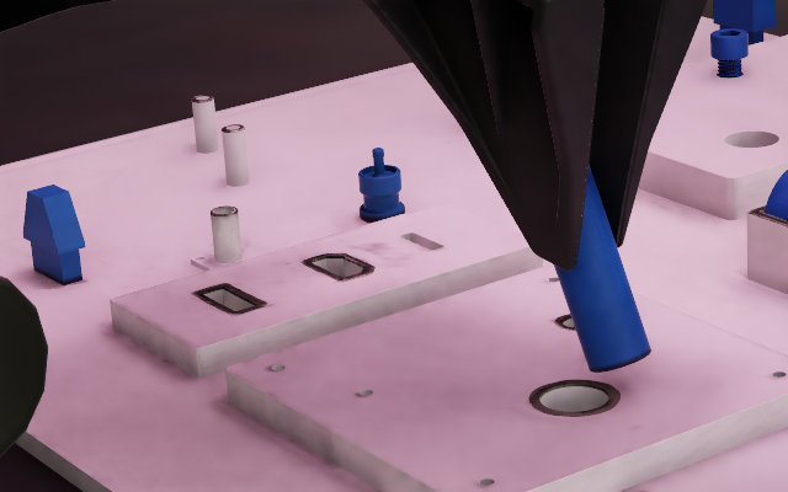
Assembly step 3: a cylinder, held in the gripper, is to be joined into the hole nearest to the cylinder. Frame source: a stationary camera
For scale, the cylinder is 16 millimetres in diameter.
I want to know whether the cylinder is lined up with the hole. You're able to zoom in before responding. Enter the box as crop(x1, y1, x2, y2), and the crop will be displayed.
crop(500, 160, 770, 430)
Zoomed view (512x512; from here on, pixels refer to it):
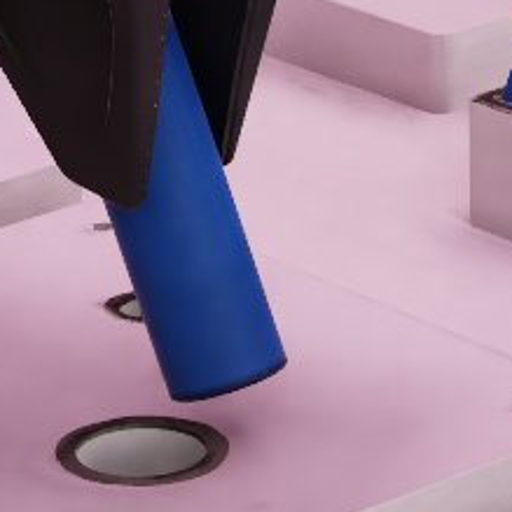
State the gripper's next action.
Swing the cylinder's upper end 16° to the right and 13° toward the viewer, pivoting on its lower end. Shift the cylinder 0.0118 m to the left and 0.0052 m toward the viewer. Then guide it straight in.
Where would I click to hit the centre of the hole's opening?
(141, 449)
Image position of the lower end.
(230, 382)
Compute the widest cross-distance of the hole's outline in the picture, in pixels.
131 px
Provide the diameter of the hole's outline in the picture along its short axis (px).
53 px
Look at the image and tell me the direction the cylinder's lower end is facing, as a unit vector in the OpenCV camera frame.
[0.32, 0.94, 0.09]
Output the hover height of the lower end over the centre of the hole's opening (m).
0.0067 m
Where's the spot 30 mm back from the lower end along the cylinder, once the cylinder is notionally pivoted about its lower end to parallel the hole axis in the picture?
(222, 166)
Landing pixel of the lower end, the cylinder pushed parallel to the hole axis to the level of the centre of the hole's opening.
(231, 430)
